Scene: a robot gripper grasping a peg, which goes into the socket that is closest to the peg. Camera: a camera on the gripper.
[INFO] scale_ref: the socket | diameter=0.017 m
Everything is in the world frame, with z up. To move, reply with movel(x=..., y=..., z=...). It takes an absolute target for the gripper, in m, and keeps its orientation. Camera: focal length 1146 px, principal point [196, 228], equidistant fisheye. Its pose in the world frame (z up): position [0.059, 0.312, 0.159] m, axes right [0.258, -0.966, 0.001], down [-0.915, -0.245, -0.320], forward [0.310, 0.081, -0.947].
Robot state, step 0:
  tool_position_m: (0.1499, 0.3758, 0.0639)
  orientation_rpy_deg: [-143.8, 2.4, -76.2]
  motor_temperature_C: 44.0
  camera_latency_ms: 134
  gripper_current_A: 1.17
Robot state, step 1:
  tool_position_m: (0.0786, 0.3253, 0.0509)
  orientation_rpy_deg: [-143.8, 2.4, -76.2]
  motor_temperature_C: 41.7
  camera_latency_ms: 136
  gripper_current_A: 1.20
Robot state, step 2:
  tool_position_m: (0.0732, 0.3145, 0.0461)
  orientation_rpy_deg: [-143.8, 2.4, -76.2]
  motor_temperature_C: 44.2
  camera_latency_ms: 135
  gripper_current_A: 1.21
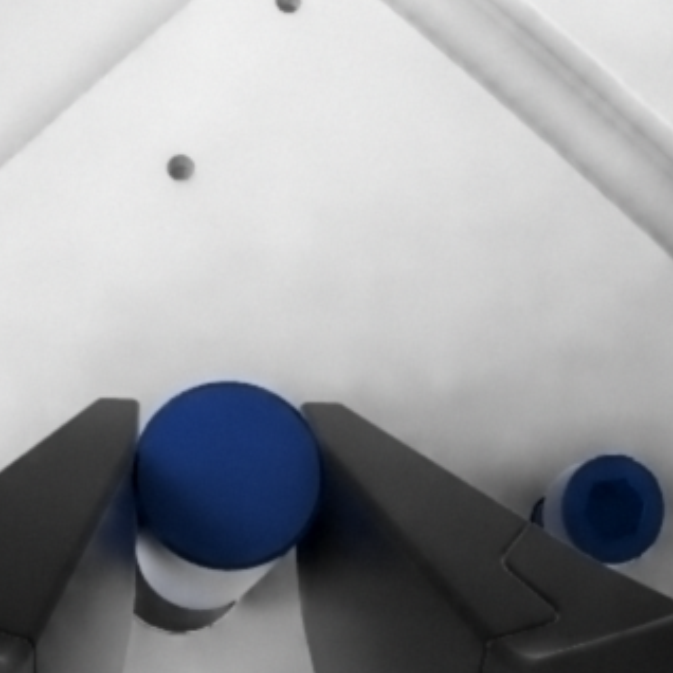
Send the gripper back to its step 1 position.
movel(x=0.0786, y=0.3253, z=0.0509)
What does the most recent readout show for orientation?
[-143.8, 2.4, -76.2]
